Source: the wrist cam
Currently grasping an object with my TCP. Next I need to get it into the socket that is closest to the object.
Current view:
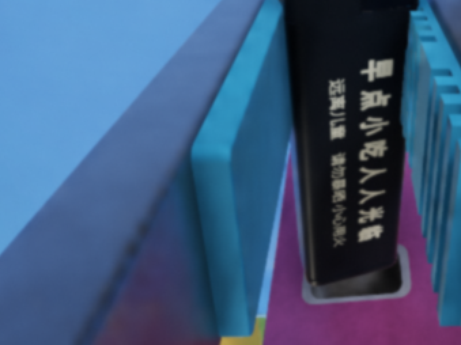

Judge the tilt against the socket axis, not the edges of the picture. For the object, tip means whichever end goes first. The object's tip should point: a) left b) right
b
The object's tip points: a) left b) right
a
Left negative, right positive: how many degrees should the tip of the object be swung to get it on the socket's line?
8°
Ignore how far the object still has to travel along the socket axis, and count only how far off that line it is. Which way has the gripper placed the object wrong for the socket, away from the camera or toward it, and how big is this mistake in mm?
Toward the camera, 2.6 mm.
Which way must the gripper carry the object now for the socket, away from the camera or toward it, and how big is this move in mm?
Away from the camera, 2.6 mm.
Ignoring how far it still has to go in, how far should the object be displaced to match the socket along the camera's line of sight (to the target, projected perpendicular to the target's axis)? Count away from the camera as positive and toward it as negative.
+2.6 mm
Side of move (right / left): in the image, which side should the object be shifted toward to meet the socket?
Right
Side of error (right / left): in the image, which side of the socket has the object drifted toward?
Left
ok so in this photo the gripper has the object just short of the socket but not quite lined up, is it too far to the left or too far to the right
too far to the left
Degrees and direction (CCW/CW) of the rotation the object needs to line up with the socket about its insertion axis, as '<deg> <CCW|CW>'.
16 CW
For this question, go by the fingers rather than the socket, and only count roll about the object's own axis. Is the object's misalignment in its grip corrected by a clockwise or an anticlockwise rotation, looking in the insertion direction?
Clockwise
